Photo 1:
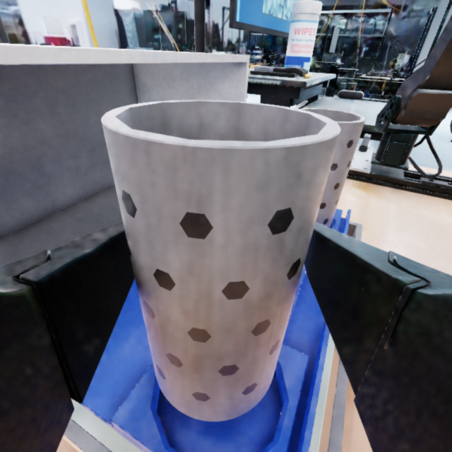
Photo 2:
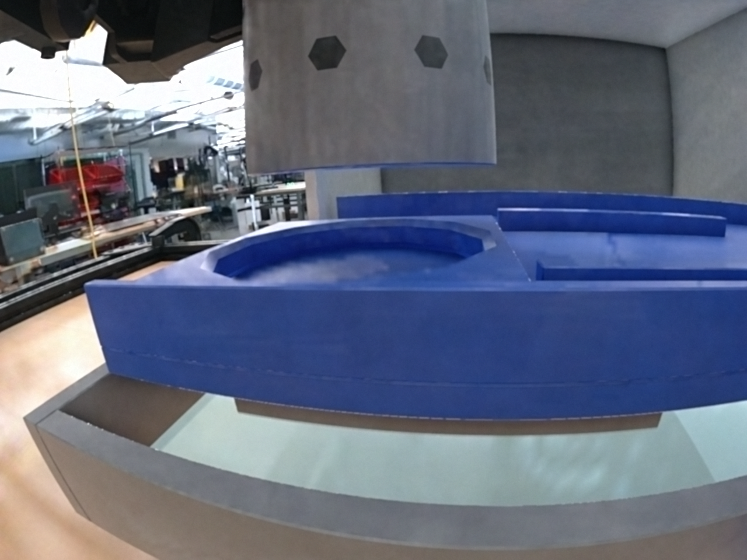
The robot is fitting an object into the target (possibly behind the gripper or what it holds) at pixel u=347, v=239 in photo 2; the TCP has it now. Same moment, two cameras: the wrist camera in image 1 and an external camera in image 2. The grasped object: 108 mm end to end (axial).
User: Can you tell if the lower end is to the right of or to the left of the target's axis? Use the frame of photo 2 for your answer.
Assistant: Right
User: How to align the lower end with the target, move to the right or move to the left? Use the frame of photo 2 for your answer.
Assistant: Left
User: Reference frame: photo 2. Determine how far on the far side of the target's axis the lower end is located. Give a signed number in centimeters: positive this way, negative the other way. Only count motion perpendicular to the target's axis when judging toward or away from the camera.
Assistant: 0.4
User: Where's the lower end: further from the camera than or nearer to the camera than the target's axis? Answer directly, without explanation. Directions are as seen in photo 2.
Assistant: Further
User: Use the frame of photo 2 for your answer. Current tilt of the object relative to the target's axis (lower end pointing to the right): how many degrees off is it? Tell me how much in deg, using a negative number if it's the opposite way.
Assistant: -1
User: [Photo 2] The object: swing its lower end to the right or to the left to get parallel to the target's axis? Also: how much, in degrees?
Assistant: 1° right
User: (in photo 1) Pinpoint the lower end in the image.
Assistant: x=215, y=351
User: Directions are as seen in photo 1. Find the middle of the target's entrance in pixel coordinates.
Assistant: x=220, y=384
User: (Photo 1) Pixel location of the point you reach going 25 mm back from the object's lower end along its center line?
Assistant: x=216, y=319
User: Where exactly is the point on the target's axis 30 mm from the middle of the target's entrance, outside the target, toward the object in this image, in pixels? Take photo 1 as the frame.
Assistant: x=222, y=351
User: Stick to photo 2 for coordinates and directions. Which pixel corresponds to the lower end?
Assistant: x=371, y=167
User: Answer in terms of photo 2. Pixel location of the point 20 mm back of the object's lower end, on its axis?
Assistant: x=368, y=85
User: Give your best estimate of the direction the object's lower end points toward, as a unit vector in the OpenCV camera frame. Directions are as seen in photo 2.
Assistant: [0.04, 0.96, 0.28]
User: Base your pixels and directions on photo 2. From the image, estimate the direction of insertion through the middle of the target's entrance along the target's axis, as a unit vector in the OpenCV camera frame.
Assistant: [0.07, 0.96, 0.28]
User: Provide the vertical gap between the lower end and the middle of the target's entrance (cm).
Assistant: 1.6
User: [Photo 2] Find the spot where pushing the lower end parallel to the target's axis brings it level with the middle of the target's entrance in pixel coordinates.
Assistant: x=376, y=234
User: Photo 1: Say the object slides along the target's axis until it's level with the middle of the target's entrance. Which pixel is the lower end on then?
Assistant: x=214, y=368
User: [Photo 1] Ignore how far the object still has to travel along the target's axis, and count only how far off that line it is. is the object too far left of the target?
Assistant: yes
